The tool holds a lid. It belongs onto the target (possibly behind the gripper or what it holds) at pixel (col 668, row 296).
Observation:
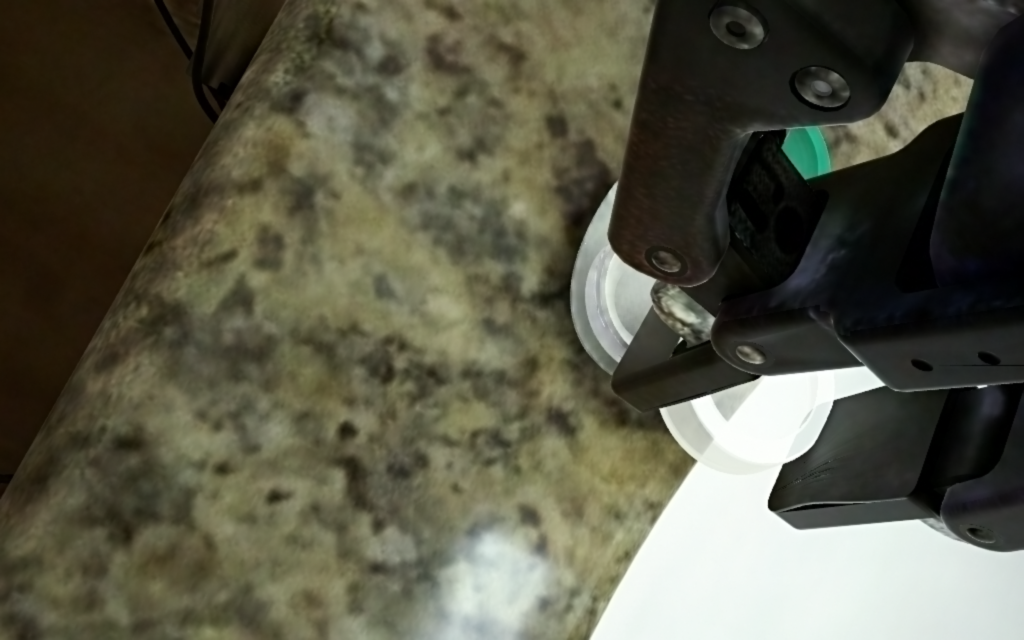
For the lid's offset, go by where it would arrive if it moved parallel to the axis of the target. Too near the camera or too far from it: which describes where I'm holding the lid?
Too far from it.
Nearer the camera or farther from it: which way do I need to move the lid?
Nearer the camera.
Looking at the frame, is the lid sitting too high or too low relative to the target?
Too low
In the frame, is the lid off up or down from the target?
down
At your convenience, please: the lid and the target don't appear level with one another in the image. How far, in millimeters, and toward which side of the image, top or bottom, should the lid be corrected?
Toward the top, 18.0 mm
